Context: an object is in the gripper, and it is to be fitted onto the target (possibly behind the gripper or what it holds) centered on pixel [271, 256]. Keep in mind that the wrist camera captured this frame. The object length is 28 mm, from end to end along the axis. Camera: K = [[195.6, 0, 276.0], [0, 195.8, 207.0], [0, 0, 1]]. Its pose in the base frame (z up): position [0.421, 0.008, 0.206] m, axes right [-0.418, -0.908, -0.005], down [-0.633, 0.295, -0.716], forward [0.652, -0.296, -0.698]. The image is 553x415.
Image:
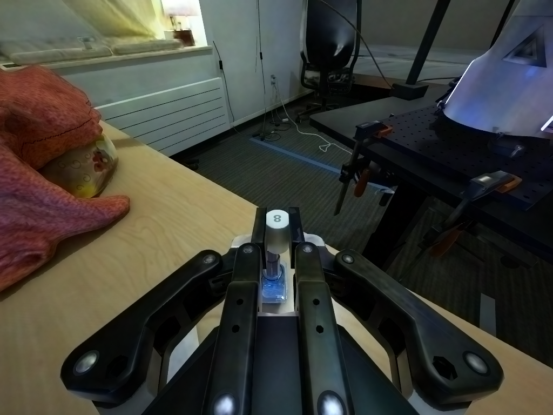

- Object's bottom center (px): [277, 243]
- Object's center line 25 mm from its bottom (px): [277, 221]
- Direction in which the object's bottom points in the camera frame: [0.01, 0.72, 0.69]
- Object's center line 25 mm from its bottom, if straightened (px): [277, 221]

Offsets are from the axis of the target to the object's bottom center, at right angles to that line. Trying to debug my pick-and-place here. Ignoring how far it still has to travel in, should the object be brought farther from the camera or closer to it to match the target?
Farther

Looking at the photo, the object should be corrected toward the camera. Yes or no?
No

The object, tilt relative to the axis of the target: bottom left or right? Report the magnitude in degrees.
0°

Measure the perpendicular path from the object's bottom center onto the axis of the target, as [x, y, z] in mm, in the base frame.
[4.1, 3.4, 0.0]

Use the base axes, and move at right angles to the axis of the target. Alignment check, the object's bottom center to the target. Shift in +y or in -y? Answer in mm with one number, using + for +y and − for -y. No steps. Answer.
+3.4
